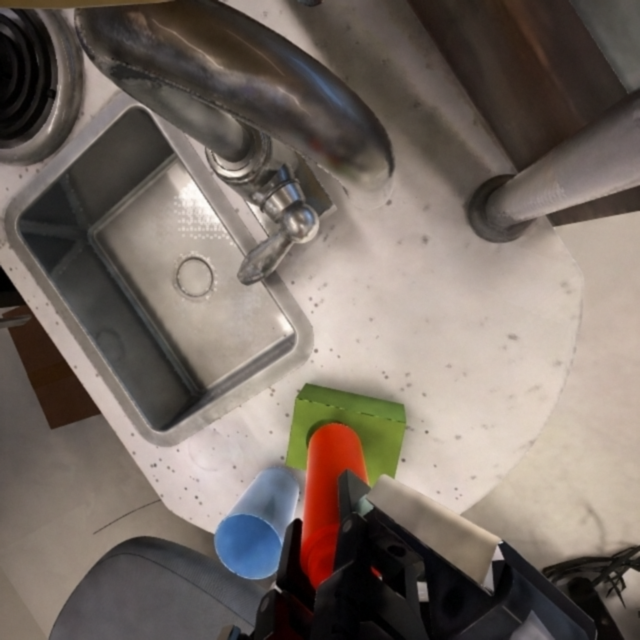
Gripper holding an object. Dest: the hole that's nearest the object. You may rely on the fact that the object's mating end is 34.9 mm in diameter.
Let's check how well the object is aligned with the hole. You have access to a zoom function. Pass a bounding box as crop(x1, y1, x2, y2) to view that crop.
crop(280, 380, 410, 510)
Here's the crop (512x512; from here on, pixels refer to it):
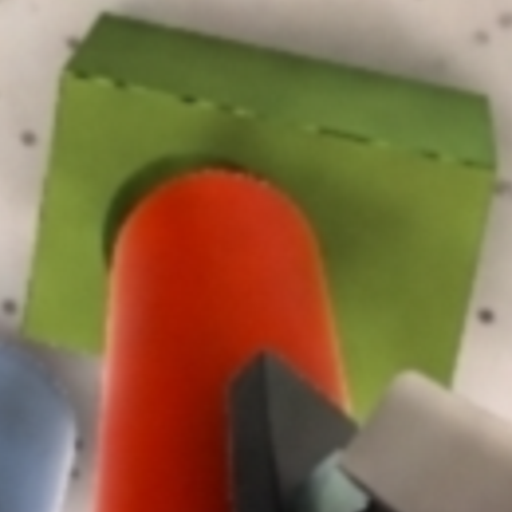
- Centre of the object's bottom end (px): (215, 265)
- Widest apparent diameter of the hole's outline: 201 px
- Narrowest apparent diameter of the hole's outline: 182 px
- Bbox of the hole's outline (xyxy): [102, 153, 297, 342]
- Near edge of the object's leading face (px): (242, 171)
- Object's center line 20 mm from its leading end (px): (221, 329)
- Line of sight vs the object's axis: 27 deg
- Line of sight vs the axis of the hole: 29 deg
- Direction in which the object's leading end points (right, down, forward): [0.00, -0.13, 0.99]
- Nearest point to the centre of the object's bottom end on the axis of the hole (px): (183, 296)
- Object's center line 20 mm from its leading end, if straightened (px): (197, 330)
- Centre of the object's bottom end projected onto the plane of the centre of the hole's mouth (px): (228, 219)
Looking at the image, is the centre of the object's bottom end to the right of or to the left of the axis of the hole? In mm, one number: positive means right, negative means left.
3.6
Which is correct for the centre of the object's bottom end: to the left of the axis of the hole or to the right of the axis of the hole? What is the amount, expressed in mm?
Right, 3.6 mm
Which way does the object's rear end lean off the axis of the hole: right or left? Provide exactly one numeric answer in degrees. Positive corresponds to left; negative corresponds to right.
-10
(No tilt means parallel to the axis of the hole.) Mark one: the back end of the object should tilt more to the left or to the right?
left
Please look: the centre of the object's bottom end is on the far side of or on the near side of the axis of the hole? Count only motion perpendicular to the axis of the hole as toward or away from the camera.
Near side
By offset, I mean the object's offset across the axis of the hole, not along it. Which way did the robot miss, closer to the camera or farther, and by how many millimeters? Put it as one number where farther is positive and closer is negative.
-7.1 mm
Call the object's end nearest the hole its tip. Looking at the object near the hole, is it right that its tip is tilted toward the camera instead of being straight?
No
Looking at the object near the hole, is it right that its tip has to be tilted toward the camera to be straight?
Yes
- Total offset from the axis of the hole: 8.0 mm
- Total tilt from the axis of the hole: 10 deg
